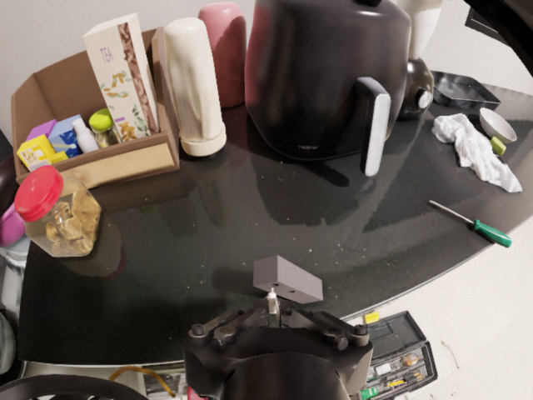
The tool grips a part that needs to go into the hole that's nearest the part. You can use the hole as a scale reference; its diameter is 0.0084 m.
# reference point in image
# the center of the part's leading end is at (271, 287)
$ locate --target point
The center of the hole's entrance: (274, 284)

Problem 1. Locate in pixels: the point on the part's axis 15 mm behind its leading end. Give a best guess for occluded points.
(271, 304)
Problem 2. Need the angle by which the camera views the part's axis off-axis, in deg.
82°
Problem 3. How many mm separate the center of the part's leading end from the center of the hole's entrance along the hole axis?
2.7 mm
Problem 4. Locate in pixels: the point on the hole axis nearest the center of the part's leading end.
(274, 287)
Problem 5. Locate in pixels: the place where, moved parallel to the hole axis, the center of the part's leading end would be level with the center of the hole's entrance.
(271, 284)
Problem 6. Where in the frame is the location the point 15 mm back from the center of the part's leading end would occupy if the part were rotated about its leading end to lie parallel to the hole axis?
(271, 303)
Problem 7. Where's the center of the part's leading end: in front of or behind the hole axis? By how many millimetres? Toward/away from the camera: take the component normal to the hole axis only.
Unclear from this view: probably between 6.0 mm in front and 8.0 mm behind. A closer look or another angle would help.
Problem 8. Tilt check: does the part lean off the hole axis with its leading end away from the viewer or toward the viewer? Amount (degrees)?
Hard to tell from this view: probably between 26° toward and 6° away. I'd look again from closer, or from another side.
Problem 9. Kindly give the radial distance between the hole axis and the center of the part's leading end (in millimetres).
2.1 mm
